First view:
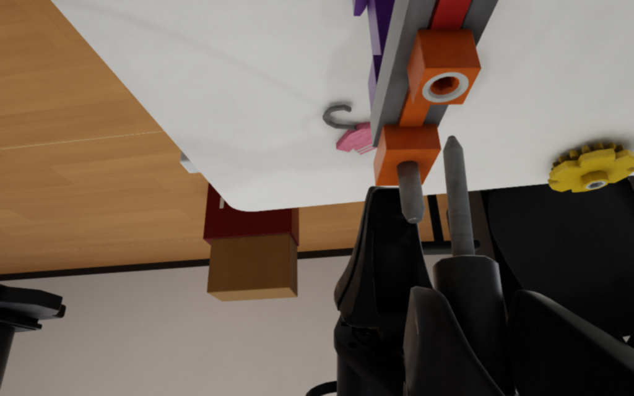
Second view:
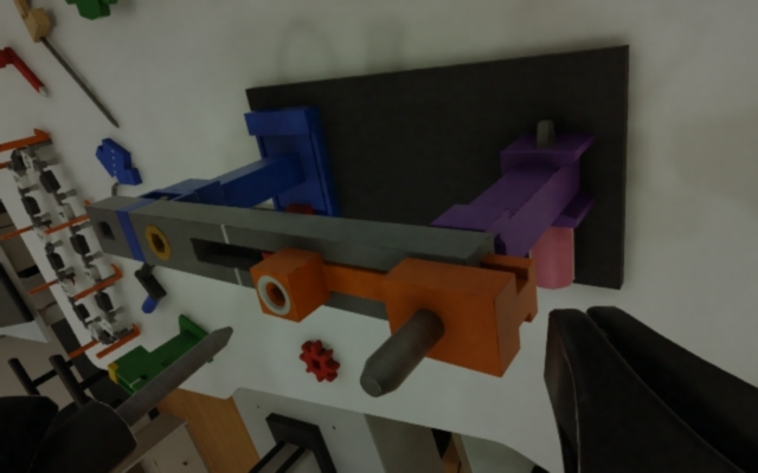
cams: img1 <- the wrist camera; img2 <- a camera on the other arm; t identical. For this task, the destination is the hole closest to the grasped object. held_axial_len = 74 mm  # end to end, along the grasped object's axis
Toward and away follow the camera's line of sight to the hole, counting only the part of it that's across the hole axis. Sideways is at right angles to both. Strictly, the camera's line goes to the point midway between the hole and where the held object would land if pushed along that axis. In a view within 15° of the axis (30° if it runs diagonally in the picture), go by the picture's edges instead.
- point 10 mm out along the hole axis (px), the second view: (251, 310)

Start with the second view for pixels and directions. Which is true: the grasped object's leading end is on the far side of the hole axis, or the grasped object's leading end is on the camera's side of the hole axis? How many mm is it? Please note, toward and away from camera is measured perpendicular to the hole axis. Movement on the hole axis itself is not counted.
camera's side, 0.1 mm
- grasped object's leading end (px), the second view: (231, 328)

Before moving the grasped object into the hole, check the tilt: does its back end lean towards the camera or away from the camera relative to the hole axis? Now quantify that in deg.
towards, 1 degree
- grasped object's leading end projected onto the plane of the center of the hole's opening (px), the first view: (441, 89)
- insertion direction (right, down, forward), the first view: [-0.03, -0.90, 0.43]
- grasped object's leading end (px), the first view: (451, 136)
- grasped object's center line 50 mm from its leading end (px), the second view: (78, 455)

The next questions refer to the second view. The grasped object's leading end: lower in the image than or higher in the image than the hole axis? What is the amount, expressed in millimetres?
lower, 1.1 mm

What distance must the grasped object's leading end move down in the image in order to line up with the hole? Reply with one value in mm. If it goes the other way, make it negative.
-1.1
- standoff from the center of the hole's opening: 19.0 mm
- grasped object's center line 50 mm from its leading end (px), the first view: (468, 297)
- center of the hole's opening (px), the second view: (273, 295)
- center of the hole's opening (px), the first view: (445, 88)
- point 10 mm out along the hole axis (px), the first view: (450, 112)
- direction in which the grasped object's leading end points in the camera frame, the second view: [0.51, -0.46, 0.73]
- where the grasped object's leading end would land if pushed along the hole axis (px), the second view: (275, 298)

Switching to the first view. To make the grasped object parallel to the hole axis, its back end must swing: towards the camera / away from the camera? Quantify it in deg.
towards, 2 degrees

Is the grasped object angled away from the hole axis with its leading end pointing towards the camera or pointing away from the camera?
towards

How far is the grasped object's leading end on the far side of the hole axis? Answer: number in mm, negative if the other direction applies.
+0.2

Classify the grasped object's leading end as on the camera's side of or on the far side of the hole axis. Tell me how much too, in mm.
far side, 0.2 mm
